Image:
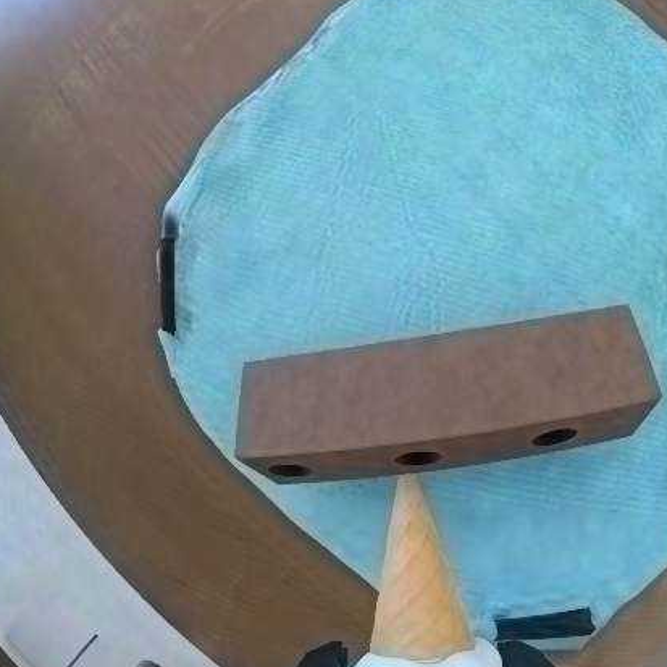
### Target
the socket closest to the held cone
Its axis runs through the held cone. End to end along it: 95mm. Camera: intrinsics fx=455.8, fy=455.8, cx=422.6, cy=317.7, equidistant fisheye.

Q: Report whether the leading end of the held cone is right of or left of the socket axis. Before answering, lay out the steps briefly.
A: Leading end at (407, 473), socket at (418, 458)
Gap along the axis ≈ 4.0 mm
Pushed straight in, it lands at (406, 461)
Its miss has a component of 12.7 px left
Scale that way ≈ 3.34 px/mm
Offset = 12.7 / 3.34 = 3.8 mm
Answer: Left
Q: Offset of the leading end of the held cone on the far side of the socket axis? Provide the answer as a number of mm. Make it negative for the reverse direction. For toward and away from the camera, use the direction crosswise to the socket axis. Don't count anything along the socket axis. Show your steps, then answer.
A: Leading end at (407, 473), socket at (418, 458)
Gap along the axis ≈ 4.0 mm
Pushed straight in, it lands at (406, 461)
Its miss has a component of 1.6 px away from the camera
Scale that way ≈ 0.96 px/mm
Offset = 1.6 / 0.96 = 1.7 mm
Answer: 1.7
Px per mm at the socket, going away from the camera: 1.0
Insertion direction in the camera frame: [-0.09, -0.82, 0.57]
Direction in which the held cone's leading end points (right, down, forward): [-0.09, -0.84, 0.54]
